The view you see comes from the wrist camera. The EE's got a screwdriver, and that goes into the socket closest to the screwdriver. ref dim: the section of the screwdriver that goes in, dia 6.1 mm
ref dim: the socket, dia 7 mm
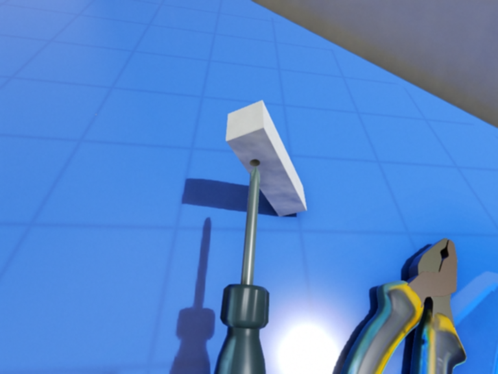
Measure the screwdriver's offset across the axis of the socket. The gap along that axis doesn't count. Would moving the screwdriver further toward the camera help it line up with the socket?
No
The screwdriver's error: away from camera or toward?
Toward the camera.
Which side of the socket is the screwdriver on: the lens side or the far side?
the lens side
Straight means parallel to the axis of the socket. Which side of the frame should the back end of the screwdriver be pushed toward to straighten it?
Right
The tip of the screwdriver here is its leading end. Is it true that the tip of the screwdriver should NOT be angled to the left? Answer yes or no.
no
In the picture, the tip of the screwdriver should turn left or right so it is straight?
left
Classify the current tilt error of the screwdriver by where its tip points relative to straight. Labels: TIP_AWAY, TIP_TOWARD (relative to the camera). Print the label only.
TIP_TOWARD
